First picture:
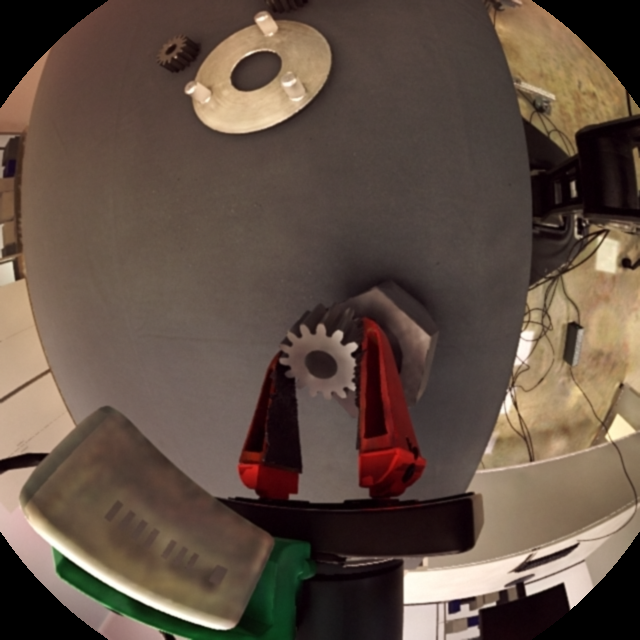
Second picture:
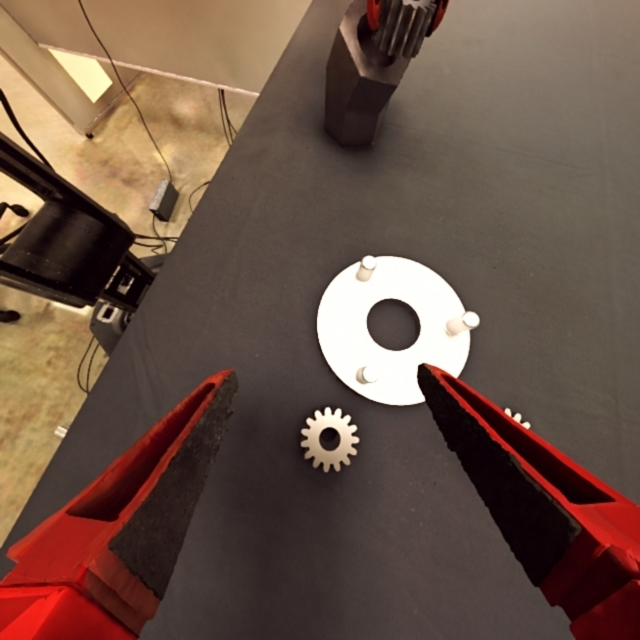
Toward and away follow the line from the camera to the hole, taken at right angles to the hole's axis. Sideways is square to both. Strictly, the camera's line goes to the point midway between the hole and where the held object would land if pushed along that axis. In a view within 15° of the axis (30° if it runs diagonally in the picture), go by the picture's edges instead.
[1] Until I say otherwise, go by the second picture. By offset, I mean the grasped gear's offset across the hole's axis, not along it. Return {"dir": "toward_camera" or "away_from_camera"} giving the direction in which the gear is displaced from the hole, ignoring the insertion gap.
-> {"dir": "toward_camera"}
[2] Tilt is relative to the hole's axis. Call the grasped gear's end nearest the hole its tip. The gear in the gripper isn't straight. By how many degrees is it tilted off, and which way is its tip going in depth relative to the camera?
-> 19°, tip toward the camera
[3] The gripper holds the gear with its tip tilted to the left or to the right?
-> The tip is tilted to the right.
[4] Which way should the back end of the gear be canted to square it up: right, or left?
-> It should be canted right.
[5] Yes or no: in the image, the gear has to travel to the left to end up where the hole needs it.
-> Yes
